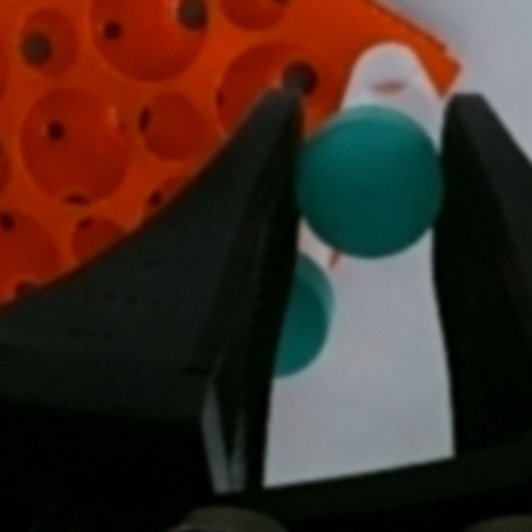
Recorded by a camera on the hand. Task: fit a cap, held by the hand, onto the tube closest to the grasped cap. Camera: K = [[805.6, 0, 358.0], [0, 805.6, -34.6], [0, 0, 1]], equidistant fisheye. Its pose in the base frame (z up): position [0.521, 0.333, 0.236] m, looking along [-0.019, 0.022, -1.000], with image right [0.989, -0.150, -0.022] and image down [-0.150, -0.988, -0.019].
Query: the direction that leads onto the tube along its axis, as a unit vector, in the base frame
[0.00, 0.00, -1.00]
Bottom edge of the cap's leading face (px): [369, 242]
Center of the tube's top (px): [393, 132]
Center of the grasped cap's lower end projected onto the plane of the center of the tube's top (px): [369, 174]
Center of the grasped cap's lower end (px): [369, 174]
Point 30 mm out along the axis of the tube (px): [398, 182]
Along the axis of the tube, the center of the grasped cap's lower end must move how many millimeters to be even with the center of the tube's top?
Unclear when looking along the axis: probably 0 to 4 mm. A look from the side would settle it.
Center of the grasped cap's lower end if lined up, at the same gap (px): [393, 132]
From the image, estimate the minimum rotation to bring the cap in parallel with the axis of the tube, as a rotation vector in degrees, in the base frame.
[1, -1, 0]
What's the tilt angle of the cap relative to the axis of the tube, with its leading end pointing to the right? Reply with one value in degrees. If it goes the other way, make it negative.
-1
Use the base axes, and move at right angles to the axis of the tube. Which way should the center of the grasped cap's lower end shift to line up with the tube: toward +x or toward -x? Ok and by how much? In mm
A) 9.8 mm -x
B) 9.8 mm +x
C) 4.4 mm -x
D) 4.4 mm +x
D
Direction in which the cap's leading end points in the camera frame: [0.01, 0.04, 1.00]
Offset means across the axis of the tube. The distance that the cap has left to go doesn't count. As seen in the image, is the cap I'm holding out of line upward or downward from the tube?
downward
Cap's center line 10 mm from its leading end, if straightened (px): [369, 191]
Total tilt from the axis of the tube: 1 degree
